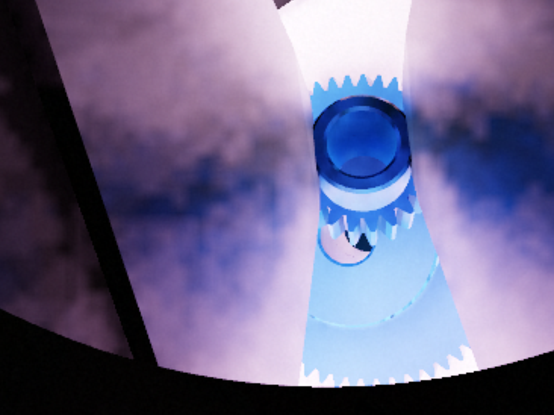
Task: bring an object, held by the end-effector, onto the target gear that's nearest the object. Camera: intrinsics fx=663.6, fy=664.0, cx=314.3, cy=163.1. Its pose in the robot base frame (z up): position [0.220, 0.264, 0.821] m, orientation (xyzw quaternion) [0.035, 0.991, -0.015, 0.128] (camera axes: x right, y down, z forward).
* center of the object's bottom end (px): (363, 183)
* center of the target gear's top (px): (346, 236)
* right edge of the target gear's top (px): (439, 238)
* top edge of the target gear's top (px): (346, 144)
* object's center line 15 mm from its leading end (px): (362, 154)
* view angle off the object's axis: 17 degrees
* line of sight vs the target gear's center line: 13 degrees

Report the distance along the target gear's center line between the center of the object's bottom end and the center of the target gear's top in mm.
Hard to tell when looking along the axis: roughly 0 to 12 mm. A look from the side would help.
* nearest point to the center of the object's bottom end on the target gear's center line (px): (340, 238)
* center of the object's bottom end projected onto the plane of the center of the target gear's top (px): (369, 183)

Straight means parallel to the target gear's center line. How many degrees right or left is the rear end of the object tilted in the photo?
9° right.

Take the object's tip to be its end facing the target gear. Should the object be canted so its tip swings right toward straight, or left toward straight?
Right

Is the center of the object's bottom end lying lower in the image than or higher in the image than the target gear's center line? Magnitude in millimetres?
10 mm higher

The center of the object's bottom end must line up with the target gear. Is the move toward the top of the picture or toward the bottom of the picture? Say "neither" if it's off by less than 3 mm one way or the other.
down

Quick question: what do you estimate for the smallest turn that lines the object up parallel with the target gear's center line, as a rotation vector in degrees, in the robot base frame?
[-17, 11, 0]

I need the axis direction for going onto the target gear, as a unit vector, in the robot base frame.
[0.00, 0.00, -1.00]

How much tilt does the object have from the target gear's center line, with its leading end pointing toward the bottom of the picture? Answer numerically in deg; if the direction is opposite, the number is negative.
17

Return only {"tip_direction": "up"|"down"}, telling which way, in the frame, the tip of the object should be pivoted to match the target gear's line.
{"tip_direction": "up"}

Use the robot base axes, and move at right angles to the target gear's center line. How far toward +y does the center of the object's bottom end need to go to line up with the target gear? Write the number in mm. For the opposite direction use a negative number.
9

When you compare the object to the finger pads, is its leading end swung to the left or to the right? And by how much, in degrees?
1 degree left

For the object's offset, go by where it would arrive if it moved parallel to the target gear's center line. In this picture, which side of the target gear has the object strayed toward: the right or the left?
It has strayed toward the right.

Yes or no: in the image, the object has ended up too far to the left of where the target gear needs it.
No
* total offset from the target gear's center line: 10 mm
